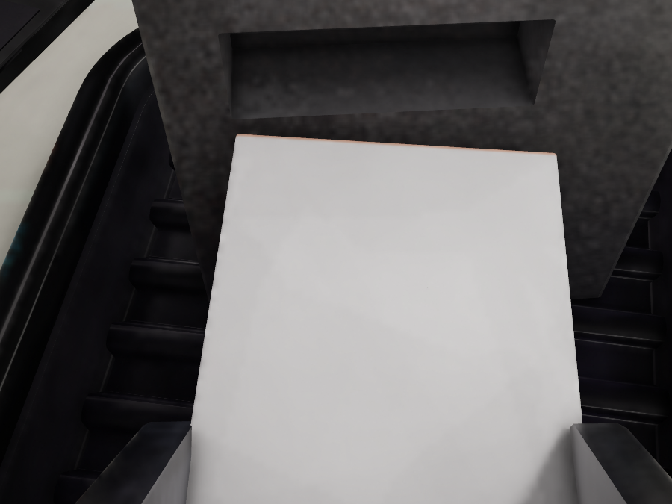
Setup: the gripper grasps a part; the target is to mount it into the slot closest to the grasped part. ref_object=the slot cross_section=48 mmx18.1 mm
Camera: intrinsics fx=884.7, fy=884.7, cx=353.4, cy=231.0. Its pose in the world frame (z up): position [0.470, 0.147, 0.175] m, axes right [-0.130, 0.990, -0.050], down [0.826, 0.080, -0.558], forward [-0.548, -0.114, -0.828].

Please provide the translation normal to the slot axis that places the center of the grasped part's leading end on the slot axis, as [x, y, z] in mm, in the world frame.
[-0.1, 0.3, 10.1]

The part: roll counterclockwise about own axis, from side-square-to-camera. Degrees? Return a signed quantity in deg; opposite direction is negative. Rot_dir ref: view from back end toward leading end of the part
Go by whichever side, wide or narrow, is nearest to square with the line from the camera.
-3

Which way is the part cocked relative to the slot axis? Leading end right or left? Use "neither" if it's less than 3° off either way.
Right

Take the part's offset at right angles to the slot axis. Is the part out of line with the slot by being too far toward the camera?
No

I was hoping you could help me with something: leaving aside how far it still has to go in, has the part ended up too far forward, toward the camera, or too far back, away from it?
back

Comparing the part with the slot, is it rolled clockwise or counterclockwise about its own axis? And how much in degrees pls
Clockwise, 1°

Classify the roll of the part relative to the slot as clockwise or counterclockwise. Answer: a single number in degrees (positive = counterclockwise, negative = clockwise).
-1

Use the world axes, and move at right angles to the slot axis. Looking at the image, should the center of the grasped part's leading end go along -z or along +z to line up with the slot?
+z

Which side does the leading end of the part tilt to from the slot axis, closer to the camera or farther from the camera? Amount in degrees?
0°

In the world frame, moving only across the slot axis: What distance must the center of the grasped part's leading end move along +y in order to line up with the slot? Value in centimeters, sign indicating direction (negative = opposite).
+0.03

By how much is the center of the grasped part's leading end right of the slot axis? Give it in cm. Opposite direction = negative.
-0.09

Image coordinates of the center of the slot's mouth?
(386, 71)

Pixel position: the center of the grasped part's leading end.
(392, 176)

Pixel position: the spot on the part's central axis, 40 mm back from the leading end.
(384, 428)

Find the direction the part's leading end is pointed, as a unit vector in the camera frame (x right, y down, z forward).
[0.05, -0.84, 0.55]

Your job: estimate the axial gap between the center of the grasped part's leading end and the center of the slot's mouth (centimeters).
1.19 cm

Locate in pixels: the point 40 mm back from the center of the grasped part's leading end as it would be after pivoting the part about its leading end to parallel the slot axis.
(422, 426)
